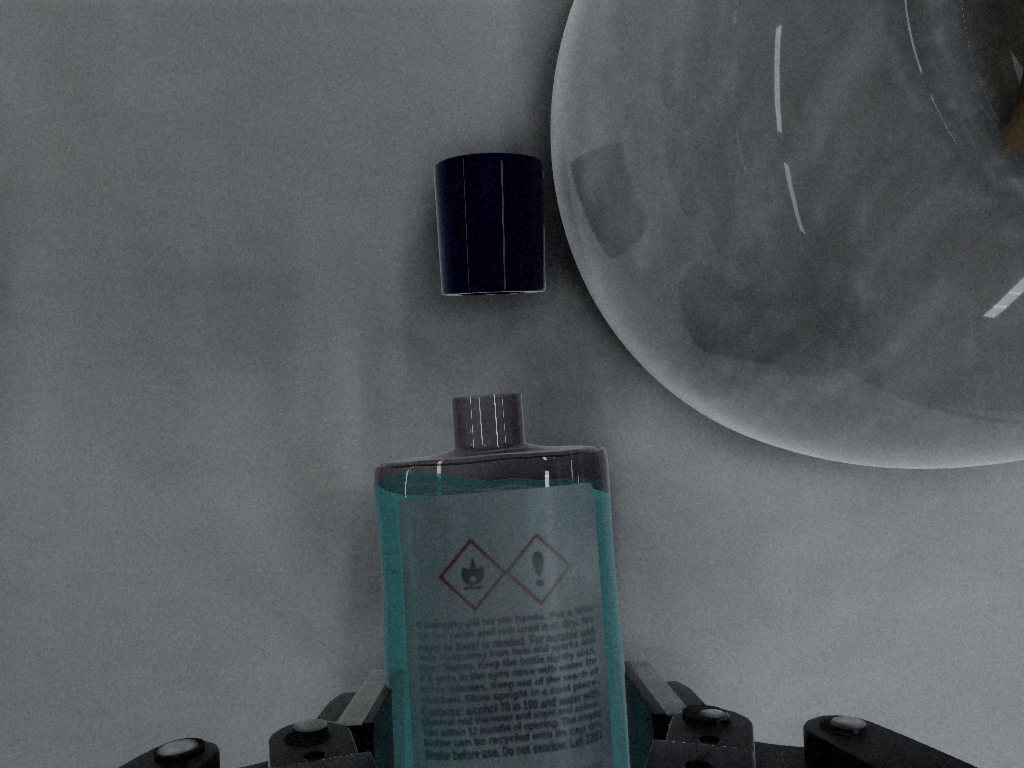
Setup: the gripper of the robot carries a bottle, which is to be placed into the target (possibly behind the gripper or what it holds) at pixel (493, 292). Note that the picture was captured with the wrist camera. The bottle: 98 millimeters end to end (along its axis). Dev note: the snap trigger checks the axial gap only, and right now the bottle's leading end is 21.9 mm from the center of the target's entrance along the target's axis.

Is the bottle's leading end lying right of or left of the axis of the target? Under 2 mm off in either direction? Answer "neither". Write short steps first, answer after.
Leading end at [486, 396], target at [493, 292]
Gap along the axis ≈ 21.9 mm
Pushed straight in, it lands at [480, 292]
Its miss has a component of 13.6 px left
Scale that way ≈ 4.72 px/mm
Offset = 13.6 / 4.72 = 2.9 mm
So: Left

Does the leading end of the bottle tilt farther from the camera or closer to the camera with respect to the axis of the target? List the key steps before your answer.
Leading end at [486, 396]
50 mm back along its center line: [503, 634]
If it were straight, that would be at [500, 621]
The difference has a component of 15.4 px closer to the camera
At about 2.09 px/mm, that's 15.4 / 2.09 = 7.4 mm
Its tail end leans asin(7.4 / 50) = 9° that way, so its leading end points farther from the camera
So: Farther

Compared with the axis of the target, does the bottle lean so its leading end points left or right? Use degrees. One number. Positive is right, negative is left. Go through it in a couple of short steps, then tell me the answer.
Leading end at [486, 396]
50 mm back along its center line: [503, 634]
If it were straight, that would be at [500, 621]
The difference has a component of 3.1 px right
At about 4.66 px/mm, that's 3.1 / 4.66 = 0.7 mm
Its tail end leans asin(0.7 / 50) = 1° that way, so its leading end points left
So: -1
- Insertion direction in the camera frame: [-0.06, -0.99, -0.09]
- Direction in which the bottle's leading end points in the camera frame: [-0.07, -1.00, 0.05]
